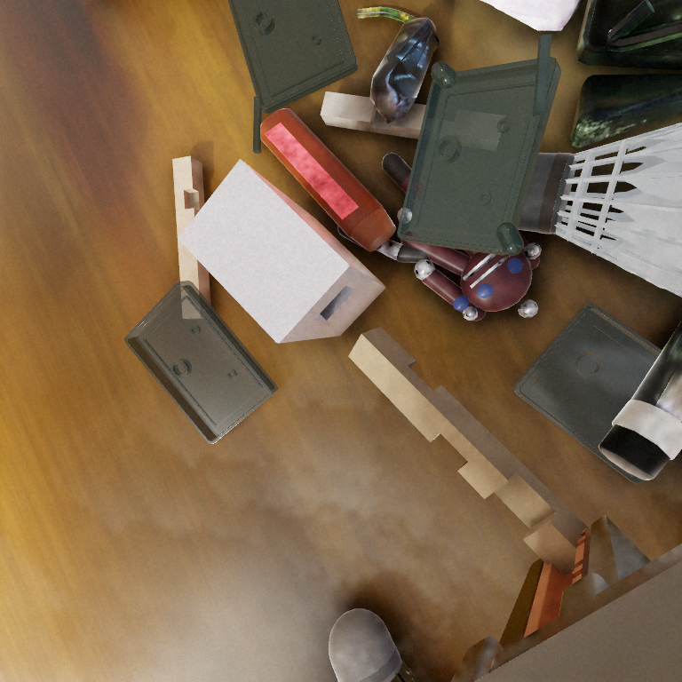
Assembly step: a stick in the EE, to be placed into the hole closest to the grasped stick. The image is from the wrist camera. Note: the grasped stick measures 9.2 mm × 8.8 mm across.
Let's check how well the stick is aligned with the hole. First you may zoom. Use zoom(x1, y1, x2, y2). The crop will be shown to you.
zoom(280, 250, 490, 460)
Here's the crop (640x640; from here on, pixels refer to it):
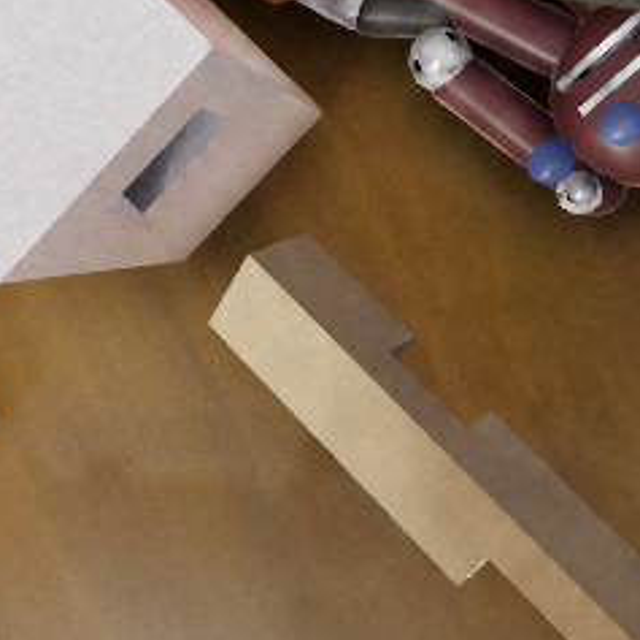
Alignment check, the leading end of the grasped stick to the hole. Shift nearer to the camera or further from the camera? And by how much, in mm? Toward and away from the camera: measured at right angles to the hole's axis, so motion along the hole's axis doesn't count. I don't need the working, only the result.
further, 6.1 mm
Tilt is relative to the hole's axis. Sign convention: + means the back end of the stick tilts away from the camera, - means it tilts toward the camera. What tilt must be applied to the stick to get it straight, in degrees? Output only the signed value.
+13
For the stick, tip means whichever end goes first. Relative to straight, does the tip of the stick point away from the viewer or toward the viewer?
away
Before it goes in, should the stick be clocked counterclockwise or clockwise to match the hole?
clockwise
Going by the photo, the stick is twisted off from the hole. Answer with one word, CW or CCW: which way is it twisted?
CCW
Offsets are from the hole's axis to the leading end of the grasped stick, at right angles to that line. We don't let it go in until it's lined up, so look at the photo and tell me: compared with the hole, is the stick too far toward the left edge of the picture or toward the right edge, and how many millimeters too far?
Toward the left edge, 1.7 mm
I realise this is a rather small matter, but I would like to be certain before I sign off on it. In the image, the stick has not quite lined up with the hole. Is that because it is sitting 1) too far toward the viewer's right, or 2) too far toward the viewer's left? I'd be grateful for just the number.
2
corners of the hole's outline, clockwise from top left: (200, 108), (230, 119), (142, 214), (102, 213)
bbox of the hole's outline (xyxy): [102, 108, 230, 214]
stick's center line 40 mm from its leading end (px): (577, 601)
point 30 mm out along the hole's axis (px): (381, 377)
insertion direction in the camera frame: [-0.69, -0.71, 0.15]
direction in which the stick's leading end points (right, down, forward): [-0.65, -0.67, 0.36]
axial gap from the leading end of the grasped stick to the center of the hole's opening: 15.1 mm
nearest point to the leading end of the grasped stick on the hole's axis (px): (274, 269)
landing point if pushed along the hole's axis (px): (147, 166)
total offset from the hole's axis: 6.3 mm
